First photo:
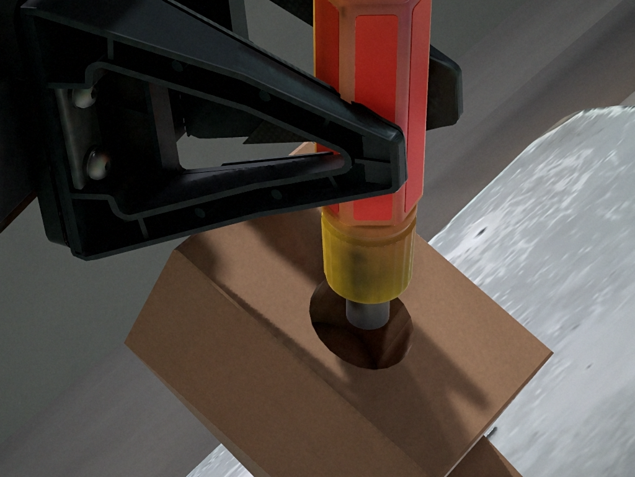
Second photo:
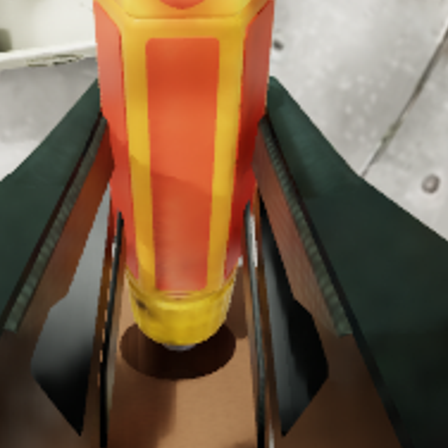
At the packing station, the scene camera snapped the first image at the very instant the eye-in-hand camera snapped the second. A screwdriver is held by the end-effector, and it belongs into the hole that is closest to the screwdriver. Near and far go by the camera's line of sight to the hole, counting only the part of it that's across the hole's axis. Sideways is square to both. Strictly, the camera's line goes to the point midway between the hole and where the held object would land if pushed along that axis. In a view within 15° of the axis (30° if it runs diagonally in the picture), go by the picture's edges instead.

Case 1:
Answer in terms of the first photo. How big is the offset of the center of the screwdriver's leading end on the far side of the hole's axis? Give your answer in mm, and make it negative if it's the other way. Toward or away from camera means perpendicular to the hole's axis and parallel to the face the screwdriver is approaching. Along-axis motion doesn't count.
-0.4
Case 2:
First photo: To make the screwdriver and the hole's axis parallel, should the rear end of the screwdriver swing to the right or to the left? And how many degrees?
Right, 23.6°
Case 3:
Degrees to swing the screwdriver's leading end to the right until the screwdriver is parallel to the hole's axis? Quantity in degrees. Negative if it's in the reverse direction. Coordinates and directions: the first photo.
-23.6
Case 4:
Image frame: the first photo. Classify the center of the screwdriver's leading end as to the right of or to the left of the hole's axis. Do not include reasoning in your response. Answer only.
Right
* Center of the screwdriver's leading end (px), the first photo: (367, 317)
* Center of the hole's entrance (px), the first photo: (361, 320)
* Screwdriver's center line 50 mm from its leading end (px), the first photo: (370, 152)
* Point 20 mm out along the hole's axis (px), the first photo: (394, 274)
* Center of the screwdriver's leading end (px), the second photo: (179, 333)
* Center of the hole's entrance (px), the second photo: (177, 343)
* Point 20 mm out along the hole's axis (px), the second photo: (177, 279)
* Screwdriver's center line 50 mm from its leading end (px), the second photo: (180, 209)
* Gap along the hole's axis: 2.8 mm
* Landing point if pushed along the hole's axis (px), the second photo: (179, 342)
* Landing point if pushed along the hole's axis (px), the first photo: (363, 323)
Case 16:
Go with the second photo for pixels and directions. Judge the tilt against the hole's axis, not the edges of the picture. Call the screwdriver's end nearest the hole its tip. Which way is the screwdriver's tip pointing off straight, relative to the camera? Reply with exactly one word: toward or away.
away
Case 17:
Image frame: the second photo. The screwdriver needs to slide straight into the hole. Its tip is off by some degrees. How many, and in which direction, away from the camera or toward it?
23.6 degrees, away from the camera.
